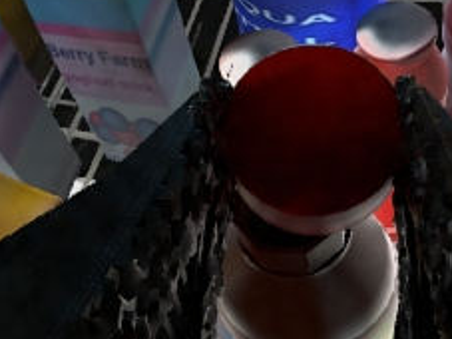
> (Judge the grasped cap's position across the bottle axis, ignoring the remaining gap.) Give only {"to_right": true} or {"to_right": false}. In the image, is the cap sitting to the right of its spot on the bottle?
{"to_right": true}
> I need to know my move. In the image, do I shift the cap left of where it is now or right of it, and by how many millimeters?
Left of it, 7 mm
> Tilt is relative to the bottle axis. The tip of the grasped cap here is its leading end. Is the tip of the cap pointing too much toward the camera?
No
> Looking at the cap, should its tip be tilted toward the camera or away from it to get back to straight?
toward
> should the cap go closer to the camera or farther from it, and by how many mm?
farther from the camera, 3 mm
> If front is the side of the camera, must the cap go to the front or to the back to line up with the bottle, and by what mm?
To the back, 3 mm.
